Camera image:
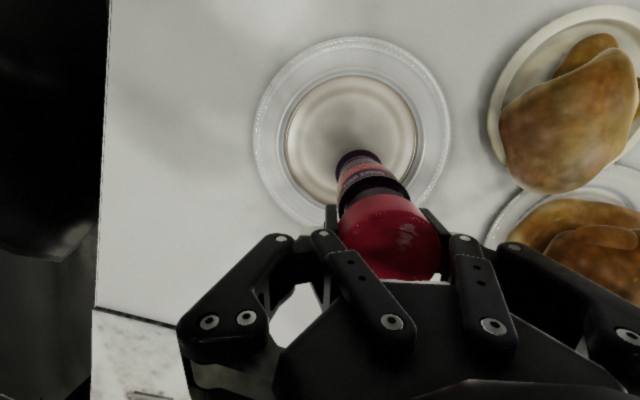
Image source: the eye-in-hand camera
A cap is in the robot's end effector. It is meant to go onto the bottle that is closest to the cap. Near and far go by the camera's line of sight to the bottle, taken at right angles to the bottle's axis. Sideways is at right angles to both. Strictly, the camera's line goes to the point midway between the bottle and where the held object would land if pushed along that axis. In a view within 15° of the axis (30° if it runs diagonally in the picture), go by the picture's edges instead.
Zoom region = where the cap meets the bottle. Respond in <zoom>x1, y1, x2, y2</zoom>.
<zoom>270, 130, 450, 310</zoom>
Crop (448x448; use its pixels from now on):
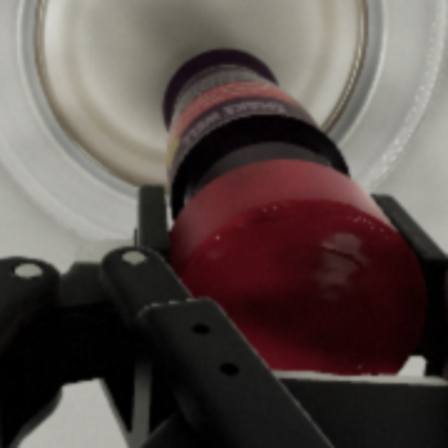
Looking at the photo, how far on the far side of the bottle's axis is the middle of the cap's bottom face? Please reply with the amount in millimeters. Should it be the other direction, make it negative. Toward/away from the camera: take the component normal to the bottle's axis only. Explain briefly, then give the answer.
Leading end at (275, 264), bottle at (267, 218)
Gap along the axis ≈ 30.5 mm
Pushed straight on, it lands at (253, 207)
Its miss has a component of 15.2 px toward the camera
Scale that way ≈ 3.43 px/mm
Offset = 15.2 / 3.43 = 4.4 mm
Answer: -4.4
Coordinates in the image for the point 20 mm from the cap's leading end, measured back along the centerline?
(295, 316)
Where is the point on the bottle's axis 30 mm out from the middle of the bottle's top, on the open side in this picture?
(291, 276)
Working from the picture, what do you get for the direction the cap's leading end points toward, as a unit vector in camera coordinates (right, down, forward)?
[0.02, -0.37, 0.93]
